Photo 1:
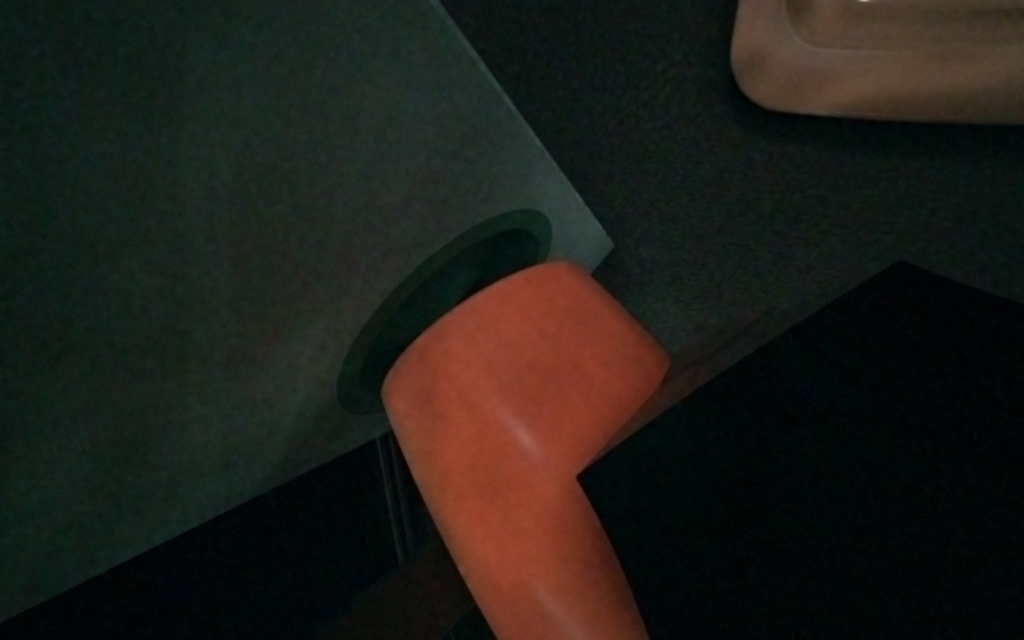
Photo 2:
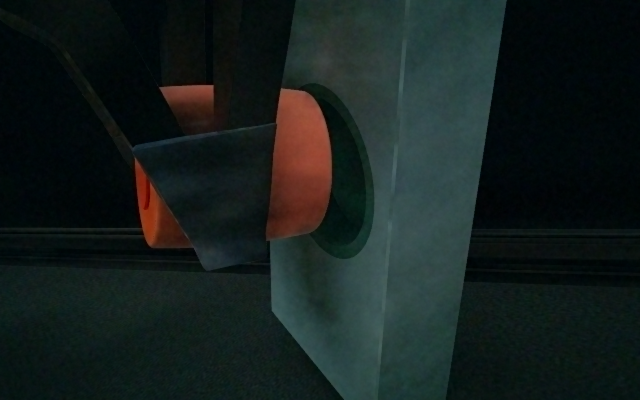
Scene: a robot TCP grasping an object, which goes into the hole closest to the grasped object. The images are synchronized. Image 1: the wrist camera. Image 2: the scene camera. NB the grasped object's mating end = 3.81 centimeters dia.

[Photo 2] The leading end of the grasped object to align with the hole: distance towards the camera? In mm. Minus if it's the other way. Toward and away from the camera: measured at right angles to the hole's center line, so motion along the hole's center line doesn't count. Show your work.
Photo 2: leading end at (304, 162), hole at (323, 173)
Photo 1: leading end at (489, 339), hole at (461, 321)
Let g be the gap along the axis, d the offset away from photo 2's camera, and s the offset downward in photo 2
s ≈ -3.8 mm
In photo 2 it looks 4.1 mm out along the axis: 0.88 g + 0.47 d + 0.01 s = 4.1
In photo 1 it looks 1.1 mm across the axis (right is positive): -0.61 d + 0.79 s = 1.1
Solving: g = 8.3 mm, d = -6.7 mm
Answer: -6.7
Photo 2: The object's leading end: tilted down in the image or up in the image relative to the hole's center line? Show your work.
Leading end at (304, 162)
30 mm back along its center line: (186, 167)
If it were straight, that would be at (191, 187)
The difference has a component of 21.5 px up in the image
At about 4.26 px/mm, that's 21.5 / 4.26 = 5.0 mm
Its tail end leans asin(5.0 / 30) = 10° that way, so its leading end points down in the image
Answer: Down
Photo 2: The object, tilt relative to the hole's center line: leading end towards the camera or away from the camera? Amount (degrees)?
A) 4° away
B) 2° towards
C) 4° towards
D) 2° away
C
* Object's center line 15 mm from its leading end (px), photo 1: (544, 420)
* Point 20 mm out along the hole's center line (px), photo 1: (538, 399)
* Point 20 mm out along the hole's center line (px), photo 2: (256, 188)
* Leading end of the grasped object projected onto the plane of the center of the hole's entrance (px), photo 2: (331, 156)
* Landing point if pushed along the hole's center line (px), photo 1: (455, 305)
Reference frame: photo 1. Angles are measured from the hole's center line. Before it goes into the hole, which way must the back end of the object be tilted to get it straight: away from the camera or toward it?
The back end must be tilted 3° away from the camera.
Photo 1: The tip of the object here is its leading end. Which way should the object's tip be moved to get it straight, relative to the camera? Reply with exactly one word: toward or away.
toward
